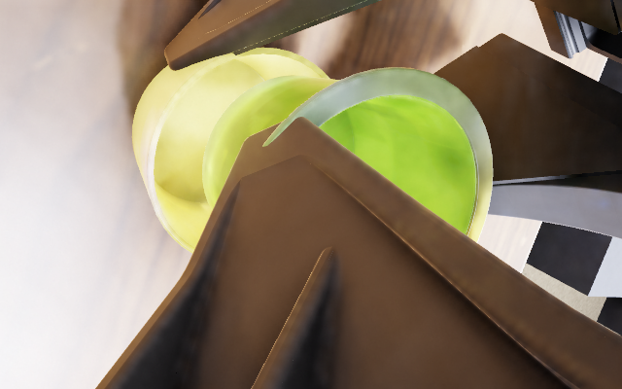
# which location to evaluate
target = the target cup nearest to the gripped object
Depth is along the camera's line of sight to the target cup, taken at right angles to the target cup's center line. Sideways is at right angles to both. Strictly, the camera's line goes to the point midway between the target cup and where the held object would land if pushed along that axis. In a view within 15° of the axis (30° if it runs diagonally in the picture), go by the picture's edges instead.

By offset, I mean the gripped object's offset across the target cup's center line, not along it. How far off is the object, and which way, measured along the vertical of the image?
3 mm toward the top
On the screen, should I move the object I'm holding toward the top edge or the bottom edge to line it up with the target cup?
bottom
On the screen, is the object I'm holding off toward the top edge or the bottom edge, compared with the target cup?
top
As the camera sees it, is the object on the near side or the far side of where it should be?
the far side
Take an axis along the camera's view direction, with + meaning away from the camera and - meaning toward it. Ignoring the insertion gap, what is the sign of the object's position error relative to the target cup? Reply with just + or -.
+
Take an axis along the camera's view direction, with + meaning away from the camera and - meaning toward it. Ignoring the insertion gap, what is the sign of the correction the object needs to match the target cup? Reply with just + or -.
-
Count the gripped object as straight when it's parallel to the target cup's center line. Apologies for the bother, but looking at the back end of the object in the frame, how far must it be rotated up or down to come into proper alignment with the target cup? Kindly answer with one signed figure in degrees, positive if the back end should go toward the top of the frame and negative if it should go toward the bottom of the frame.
+2°
